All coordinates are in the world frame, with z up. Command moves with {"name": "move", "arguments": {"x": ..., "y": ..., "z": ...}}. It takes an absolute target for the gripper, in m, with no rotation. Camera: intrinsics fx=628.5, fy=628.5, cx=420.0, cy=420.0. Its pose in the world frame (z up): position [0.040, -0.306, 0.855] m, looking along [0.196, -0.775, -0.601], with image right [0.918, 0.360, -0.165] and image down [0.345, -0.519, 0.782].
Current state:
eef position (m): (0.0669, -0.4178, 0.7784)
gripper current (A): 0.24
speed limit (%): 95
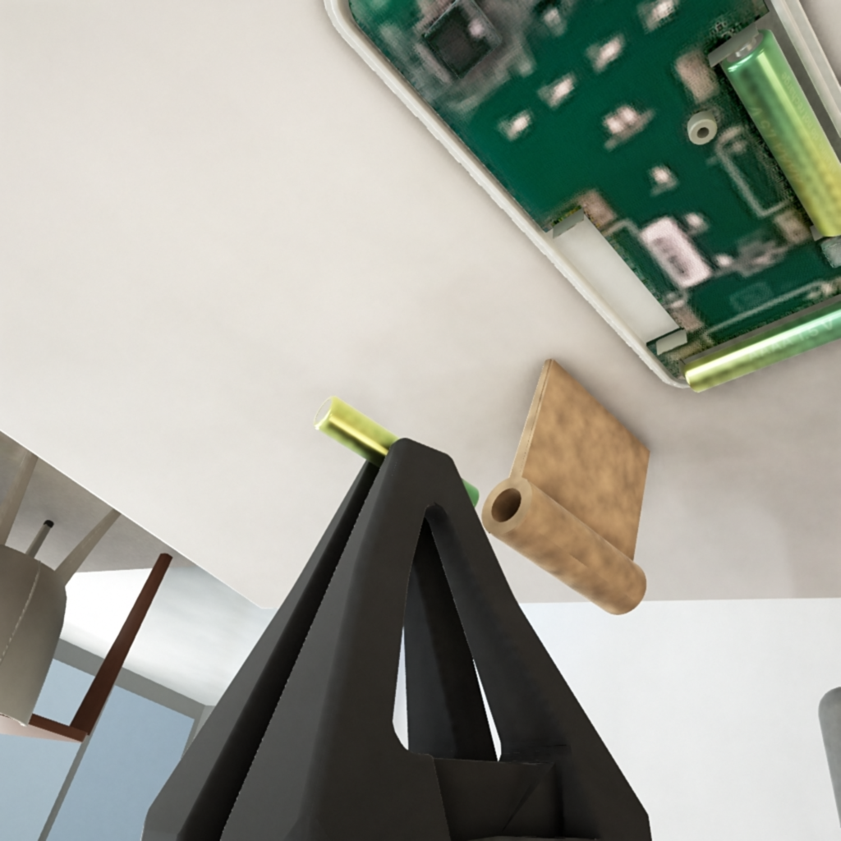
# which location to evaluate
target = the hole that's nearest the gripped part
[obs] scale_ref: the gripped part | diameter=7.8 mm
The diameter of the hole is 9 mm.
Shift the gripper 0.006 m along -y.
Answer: {"name": "move", "arguments": {"x": 0.0669, "y": -0.4238, "z": 0.7784}}
